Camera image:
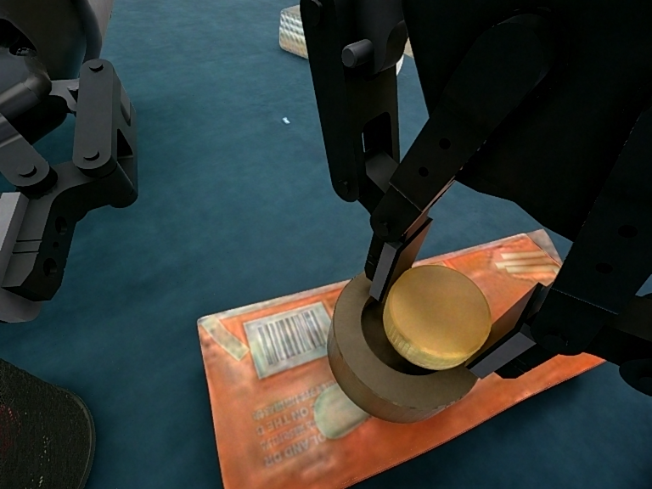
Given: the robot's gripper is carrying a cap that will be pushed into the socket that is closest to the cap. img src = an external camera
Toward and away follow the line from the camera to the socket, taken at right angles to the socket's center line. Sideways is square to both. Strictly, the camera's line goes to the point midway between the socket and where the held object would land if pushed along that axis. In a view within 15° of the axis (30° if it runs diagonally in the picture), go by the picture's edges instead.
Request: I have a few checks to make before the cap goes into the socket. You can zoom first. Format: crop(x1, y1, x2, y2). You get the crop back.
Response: crop(310, 190, 560, 440)
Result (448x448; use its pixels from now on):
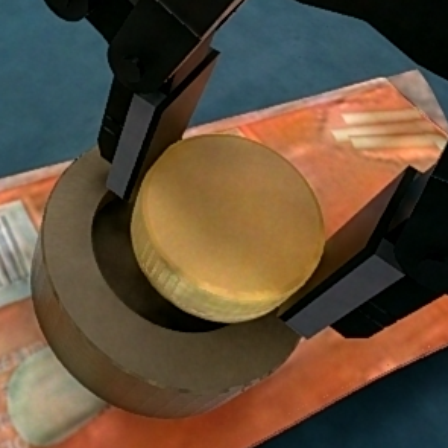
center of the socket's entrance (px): (175, 243)
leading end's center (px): (213, 236)
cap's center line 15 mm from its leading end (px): (229, 212)
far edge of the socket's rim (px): (216, 189)
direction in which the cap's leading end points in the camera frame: [0.03, 0.56, 0.83]
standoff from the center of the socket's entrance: 3.2 mm
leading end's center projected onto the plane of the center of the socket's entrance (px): (209, 242)
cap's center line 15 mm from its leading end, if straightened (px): (237, 206)
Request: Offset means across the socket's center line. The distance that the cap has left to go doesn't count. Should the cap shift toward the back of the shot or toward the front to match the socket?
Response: Toward the front
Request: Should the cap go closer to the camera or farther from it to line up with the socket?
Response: Closer
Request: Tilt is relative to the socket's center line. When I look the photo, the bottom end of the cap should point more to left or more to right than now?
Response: left
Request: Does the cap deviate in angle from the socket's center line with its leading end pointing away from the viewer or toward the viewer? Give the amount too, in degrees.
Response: away, 9 deg
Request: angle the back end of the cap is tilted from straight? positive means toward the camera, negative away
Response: +9°
